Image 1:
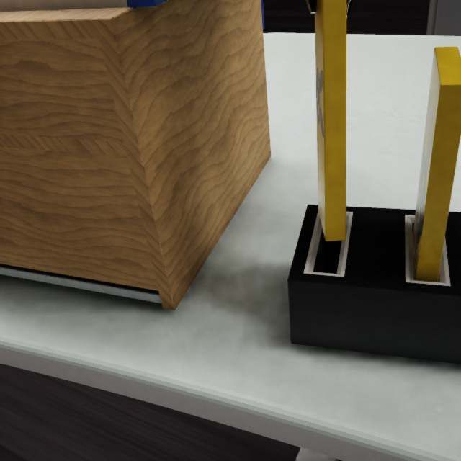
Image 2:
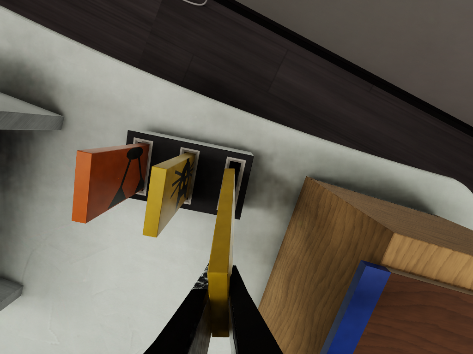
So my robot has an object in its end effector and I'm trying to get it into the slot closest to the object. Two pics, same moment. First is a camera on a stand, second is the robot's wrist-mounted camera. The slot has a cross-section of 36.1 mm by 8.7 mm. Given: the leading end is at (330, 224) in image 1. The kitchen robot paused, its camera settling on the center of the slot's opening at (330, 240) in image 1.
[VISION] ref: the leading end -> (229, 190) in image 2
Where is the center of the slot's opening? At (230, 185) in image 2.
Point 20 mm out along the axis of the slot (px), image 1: (330, 194)
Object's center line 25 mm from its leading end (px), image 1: (330, 158)
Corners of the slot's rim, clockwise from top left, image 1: (321, 212), (348, 214), (339, 273), (309, 270)
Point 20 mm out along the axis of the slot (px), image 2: (230, 192)
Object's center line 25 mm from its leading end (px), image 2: (228, 208)
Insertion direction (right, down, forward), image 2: [0.01, -0.19, 0.98]
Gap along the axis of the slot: 6 mm
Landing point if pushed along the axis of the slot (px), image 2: (230, 188)
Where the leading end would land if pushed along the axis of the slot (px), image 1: (330, 237)
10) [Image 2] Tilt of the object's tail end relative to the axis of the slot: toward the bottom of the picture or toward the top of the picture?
Down
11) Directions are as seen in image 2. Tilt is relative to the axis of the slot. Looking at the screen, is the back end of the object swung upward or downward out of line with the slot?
downward
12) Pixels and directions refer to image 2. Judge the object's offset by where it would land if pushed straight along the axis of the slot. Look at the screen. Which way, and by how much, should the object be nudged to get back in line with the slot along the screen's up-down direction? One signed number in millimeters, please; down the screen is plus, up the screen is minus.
-2 mm
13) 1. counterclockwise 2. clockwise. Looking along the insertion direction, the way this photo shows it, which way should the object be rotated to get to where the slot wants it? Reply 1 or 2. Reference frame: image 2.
2
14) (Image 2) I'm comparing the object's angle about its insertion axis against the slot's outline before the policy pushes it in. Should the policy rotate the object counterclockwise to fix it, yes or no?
No.
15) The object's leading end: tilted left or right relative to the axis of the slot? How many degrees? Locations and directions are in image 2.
1° right
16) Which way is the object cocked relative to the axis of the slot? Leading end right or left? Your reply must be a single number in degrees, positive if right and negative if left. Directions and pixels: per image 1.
1
